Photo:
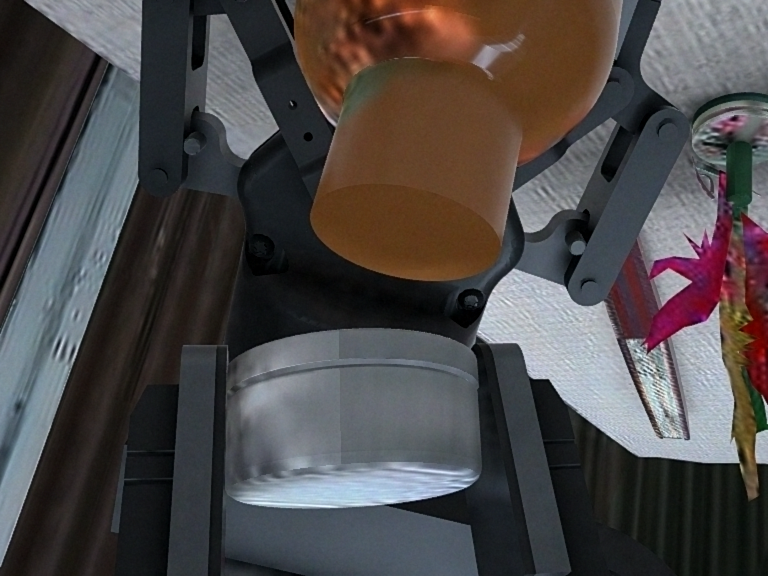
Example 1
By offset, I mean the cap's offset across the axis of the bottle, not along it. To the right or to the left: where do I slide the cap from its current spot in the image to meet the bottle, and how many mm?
To the right, 4.1 mm
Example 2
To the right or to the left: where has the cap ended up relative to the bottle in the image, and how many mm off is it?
To the left, 4.1 mm
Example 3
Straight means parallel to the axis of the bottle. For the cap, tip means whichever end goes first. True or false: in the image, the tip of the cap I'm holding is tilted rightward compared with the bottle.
False
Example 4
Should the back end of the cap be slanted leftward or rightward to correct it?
It should be slanted leftward.
